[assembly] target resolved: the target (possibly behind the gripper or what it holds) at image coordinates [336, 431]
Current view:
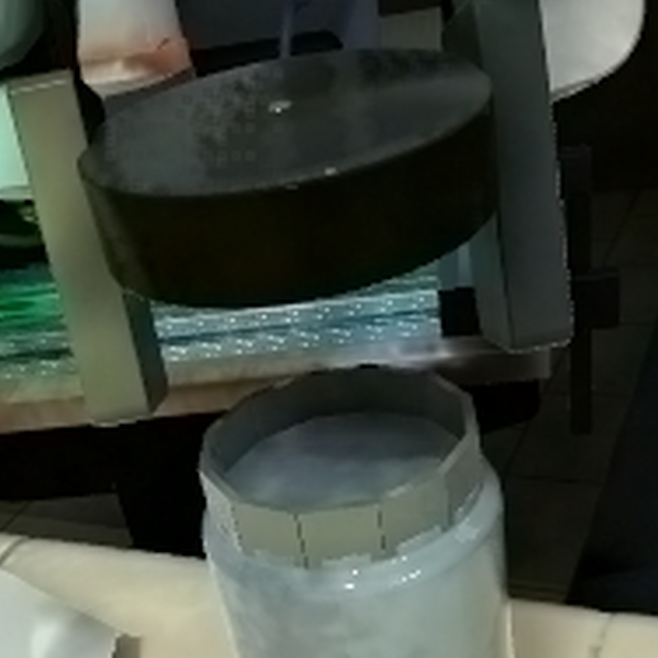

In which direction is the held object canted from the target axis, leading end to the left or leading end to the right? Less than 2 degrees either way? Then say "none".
none

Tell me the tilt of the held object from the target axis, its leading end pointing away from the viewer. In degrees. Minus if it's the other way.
1

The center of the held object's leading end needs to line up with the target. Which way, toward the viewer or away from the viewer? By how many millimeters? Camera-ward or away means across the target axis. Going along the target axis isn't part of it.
7.1 mm away

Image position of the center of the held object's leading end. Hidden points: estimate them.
(300, 221)

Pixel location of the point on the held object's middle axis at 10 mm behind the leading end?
(284, 129)

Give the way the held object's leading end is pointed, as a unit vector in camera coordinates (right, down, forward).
[0.17, 0.77, 0.62]

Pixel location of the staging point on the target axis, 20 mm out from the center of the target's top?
(313, 292)

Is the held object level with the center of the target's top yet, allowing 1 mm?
No

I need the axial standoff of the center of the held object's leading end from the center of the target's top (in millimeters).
31.4

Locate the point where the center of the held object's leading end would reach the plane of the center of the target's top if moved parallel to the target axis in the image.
(341, 458)

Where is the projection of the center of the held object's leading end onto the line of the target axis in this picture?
(297, 200)
